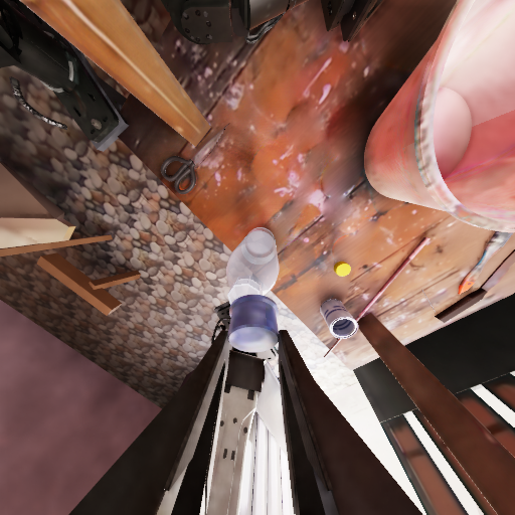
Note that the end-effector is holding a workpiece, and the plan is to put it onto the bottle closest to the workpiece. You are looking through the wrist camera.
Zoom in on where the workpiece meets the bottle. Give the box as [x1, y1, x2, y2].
[210, 270, 320, 380]
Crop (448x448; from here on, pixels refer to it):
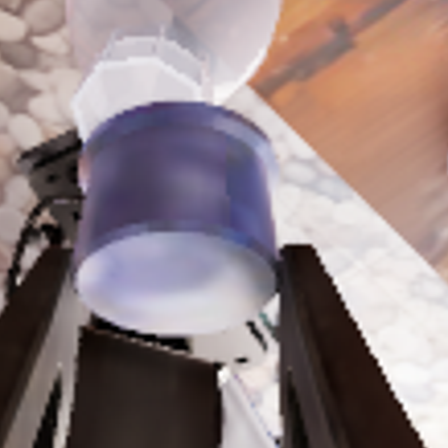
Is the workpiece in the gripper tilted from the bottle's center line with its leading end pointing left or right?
Left
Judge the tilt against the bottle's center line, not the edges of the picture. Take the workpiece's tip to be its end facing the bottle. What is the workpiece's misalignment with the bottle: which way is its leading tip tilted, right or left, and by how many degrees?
Left, 7.3 degrees
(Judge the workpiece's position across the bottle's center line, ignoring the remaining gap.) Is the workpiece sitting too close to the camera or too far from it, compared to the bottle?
Too close
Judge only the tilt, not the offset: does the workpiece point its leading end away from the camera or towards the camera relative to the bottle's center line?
Towards
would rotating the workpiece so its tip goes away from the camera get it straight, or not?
yes
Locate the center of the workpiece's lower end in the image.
[179, 167]
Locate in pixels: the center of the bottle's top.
[140, 117]
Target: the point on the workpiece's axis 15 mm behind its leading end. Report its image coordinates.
[177, 254]
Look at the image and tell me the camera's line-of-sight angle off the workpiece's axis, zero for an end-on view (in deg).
53.6°
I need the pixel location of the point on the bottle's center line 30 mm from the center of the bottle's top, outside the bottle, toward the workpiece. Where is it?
[108, 231]
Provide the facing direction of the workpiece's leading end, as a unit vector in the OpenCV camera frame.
[0.00, -0.56, 0.83]
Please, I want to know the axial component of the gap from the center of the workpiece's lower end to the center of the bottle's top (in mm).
16.3 mm
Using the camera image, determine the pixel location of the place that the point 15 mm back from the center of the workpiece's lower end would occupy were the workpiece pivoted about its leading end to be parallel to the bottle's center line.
[168, 234]
